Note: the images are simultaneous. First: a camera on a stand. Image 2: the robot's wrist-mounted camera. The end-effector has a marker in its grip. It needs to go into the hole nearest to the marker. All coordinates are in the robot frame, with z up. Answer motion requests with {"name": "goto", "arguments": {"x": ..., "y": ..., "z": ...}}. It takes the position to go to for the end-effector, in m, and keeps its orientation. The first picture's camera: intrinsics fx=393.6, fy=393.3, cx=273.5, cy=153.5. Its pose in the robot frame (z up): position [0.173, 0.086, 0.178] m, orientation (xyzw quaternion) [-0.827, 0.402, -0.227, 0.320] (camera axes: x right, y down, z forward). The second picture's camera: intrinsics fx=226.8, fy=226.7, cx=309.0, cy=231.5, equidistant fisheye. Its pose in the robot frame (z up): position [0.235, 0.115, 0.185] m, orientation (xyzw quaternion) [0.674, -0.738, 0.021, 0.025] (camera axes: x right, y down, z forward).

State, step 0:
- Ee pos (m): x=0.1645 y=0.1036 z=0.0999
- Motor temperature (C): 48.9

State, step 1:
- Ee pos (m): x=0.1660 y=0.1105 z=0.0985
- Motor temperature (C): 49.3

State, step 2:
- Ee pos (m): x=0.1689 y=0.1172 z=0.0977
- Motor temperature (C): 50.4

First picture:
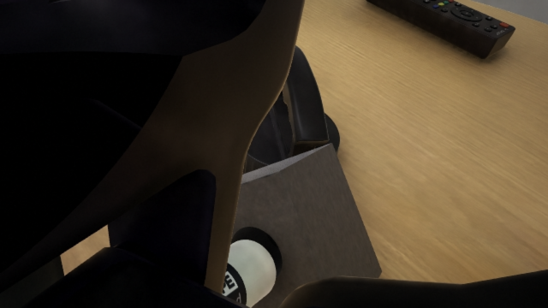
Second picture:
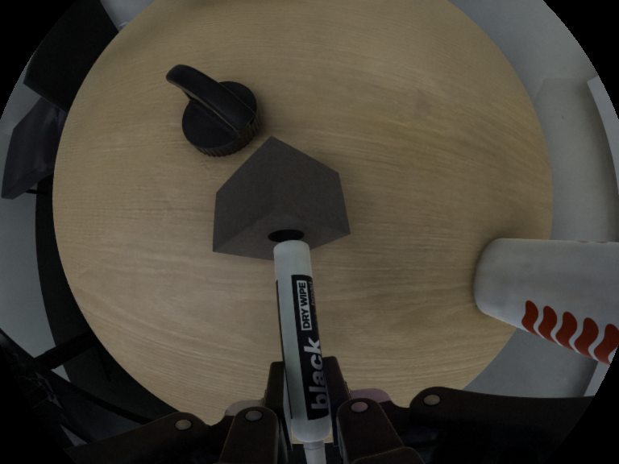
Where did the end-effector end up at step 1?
x=0.1660 y=0.1105 z=0.0985
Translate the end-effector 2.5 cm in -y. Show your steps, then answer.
Now at x=0.1689 y=0.1172 z=0.0977
Move by x=0.0000 y=-0.0250 z=0.0000
x: 0.1689 + 0.0000 = 0.1689
y: 0.1172 - 0.0250 = 0.0922
z: 0.0977 + 0.0000 = 0.0977
So: {"name": "goto", "arguments": {"x": 0.1689, "y": 0.0922, "z": 0.0977}}
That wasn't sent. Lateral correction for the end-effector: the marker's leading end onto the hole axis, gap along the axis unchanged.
{"name": "goto", "arguments": {"x": 0.1688, "y": 0.1194, "z": 0.0976}}
